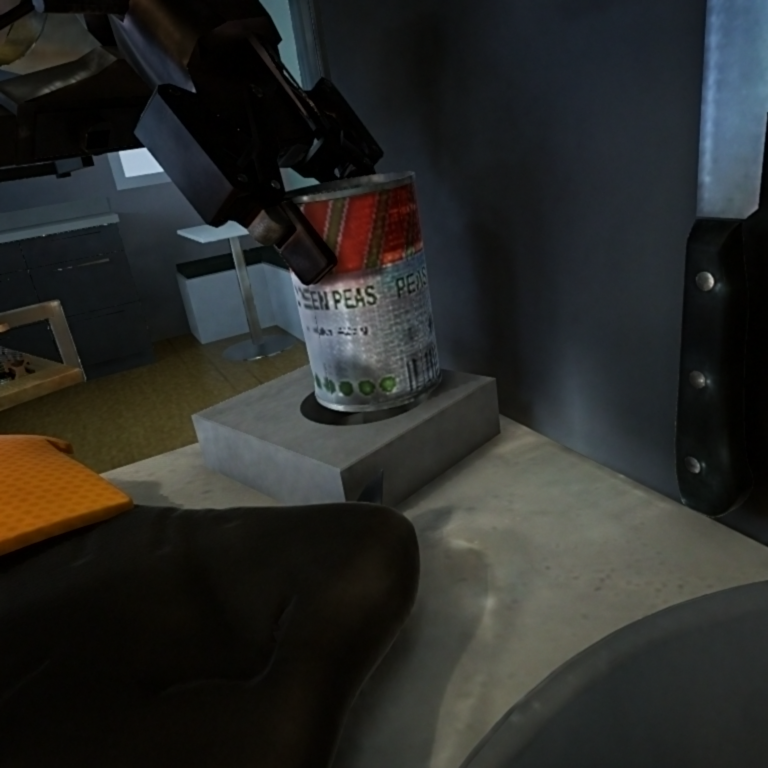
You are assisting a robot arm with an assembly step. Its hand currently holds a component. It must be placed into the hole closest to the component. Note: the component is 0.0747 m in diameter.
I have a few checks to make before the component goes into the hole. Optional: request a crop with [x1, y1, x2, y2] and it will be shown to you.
[190, 140, 560, 510]
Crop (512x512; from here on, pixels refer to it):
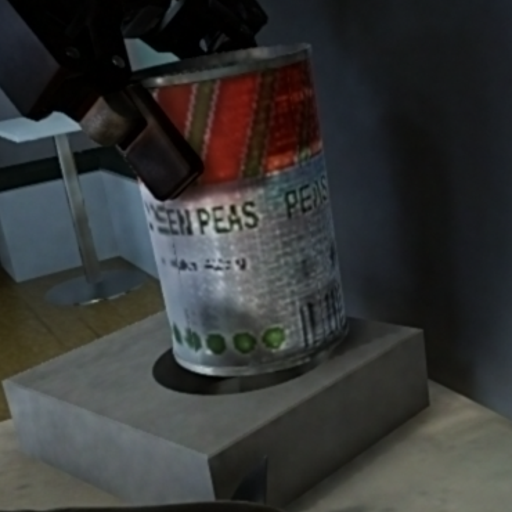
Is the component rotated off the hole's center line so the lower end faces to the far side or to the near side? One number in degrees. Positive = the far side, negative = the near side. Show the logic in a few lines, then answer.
If it were straight, the component would be seen about 69° from end-on
It's seen about 68° from end-on
Its back end leans 69 - 68 = 1° to the near side, so its lower end points to the far side
=> 1
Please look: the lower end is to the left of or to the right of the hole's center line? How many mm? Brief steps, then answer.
Lower end at x=261, y=337, hole at x=242, y=354
Gap along the axis ≈ 3.1 mm
Pushed straight in, it lands at x=262, y=343
Its miss has a component of 21.3 px right
Scale that way ≈ 2.38 px/mm
Offset = 21.3 / 2.38 = 8.9 mm
=> Right, 8.9 mm
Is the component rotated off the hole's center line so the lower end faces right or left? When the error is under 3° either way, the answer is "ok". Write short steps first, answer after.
Lower end at x=261, y=337
50 mm back along its center line: x=241, y=223
If it were straight, that would be at x=242, y=222
The difference has a component of 1.3 px left
At about 2.48 px/mm, that's 1.3 / 2.48 = 0.5 mm
Its back end leans asin(0.5 / 50) = 1° that way, so its lower end points right
=> ok
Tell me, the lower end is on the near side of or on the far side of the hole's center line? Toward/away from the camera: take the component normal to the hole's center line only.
Far side
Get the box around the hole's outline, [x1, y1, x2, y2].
[152, 321, 332, 395]
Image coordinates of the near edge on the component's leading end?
x=268, y=373
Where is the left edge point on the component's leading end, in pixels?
x=174, y=352
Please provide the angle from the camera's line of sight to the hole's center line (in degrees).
68°
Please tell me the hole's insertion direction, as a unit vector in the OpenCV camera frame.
[0.15, 0.92, 0.36]
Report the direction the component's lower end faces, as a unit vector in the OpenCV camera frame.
[0.16, 0.91, 0.38]
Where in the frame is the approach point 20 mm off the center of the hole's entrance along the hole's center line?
x=234, y=309
